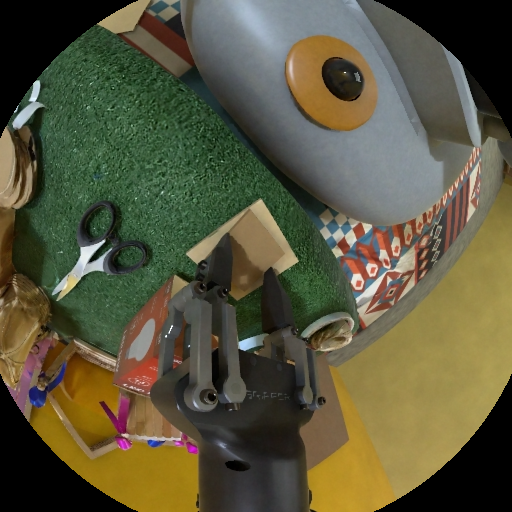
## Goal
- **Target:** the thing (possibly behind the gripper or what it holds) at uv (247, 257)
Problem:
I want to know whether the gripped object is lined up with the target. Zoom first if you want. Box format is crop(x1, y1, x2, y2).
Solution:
crop(160, 140, 350, 330)
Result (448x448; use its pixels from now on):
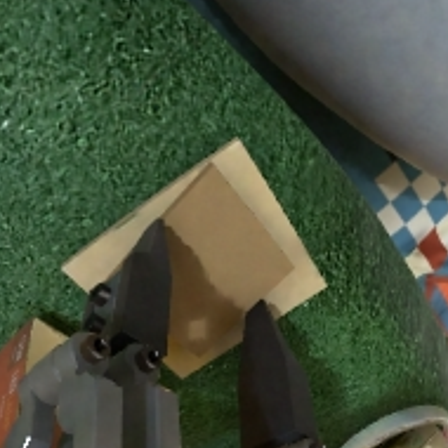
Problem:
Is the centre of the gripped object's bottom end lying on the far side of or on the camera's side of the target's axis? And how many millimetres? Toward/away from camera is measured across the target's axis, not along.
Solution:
5.8 mm to the camera's side
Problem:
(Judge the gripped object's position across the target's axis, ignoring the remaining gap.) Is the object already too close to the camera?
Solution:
Yes
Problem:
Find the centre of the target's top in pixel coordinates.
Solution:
[205, 277]
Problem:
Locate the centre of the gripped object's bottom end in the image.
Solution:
[203, 267]
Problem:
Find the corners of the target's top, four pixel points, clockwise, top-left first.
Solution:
[59, 269], [238, 138], [331, 285], [182, 379]
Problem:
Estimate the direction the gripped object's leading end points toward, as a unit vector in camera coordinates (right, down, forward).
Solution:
[-0.23, -0.51, 0.83]
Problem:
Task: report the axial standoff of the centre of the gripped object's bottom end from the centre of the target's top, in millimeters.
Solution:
1.7
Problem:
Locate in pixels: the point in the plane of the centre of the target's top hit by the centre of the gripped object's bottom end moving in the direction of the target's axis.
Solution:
[202, 265]
